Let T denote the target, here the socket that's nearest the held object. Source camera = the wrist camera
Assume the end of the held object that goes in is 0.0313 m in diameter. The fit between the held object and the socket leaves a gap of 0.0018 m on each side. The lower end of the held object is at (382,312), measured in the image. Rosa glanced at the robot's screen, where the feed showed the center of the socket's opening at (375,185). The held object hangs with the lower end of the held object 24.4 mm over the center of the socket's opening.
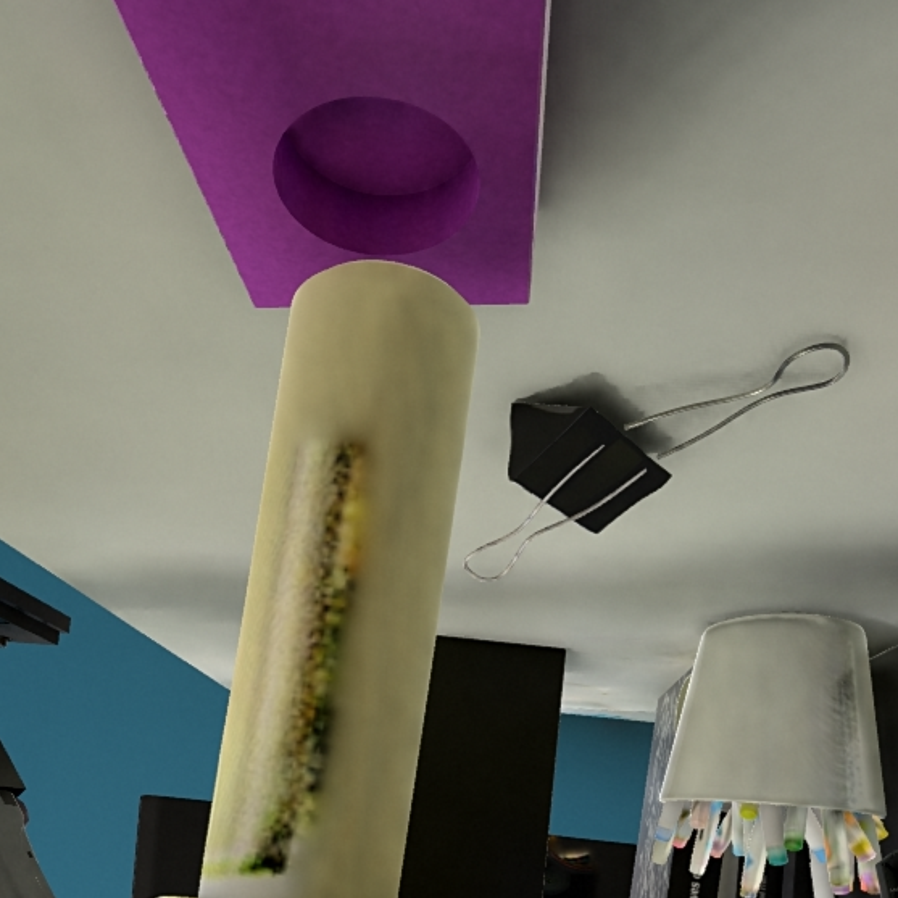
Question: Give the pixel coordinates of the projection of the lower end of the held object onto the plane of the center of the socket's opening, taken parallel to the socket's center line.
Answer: (397,167)
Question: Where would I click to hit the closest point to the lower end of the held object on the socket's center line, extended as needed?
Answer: (361,326)
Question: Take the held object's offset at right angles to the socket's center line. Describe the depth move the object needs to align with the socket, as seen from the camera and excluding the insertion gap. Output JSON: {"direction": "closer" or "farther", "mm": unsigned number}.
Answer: {"direction": "farther", "mm": 4.5}
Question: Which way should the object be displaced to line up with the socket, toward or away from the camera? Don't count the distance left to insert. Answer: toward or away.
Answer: away
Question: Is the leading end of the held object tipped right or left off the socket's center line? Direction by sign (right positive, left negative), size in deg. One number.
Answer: 0
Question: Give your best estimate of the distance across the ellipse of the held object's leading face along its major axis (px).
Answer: 178 px
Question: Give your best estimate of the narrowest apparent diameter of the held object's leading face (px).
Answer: 109 px
